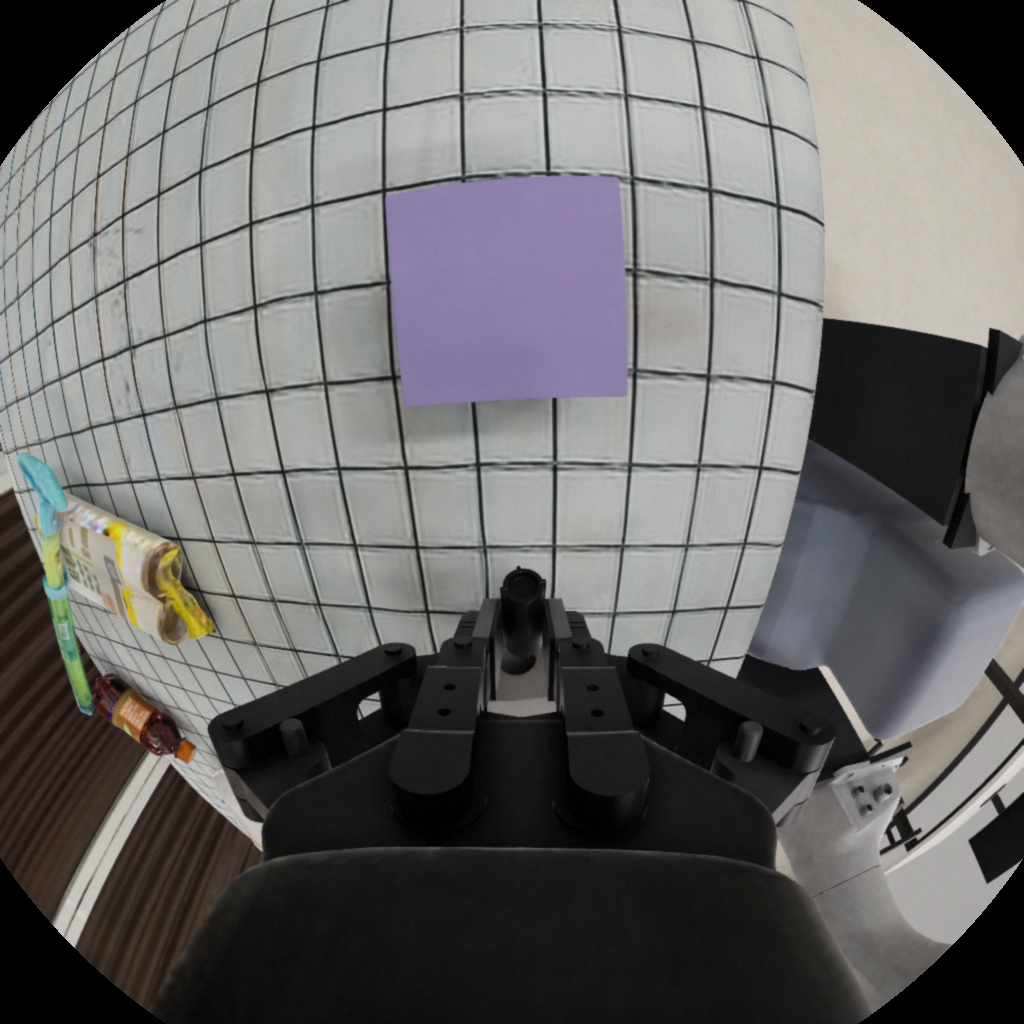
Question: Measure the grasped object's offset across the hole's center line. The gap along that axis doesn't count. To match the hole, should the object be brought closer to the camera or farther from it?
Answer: Farther
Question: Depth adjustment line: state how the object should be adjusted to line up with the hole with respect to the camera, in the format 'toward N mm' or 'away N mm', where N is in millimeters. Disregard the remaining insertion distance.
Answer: away 2.7 mm
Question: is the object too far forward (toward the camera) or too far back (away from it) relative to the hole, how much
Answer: too far forward, 2.7 mm
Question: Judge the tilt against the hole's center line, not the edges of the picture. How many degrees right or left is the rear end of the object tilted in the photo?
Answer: 4° right.
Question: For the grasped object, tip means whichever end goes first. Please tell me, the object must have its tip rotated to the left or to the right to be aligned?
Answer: To the right.
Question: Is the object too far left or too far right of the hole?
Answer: right
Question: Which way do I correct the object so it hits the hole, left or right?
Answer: left
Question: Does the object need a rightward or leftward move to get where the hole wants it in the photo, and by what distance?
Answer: Leftward, 4.2 mm
